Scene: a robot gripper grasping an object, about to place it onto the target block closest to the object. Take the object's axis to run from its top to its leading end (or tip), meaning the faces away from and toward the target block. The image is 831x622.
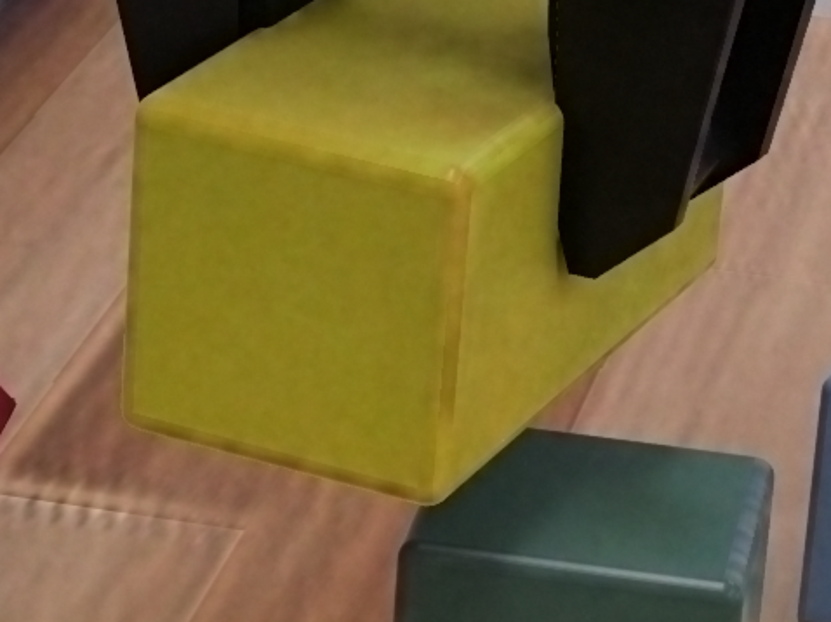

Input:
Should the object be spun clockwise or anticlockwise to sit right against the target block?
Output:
anticlockwise
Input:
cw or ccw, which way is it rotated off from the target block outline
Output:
cw
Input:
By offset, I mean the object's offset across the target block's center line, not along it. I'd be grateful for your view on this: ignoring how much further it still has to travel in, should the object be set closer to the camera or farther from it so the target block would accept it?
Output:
closer
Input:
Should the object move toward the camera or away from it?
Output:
toward
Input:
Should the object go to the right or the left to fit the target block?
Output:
It should go to the right.
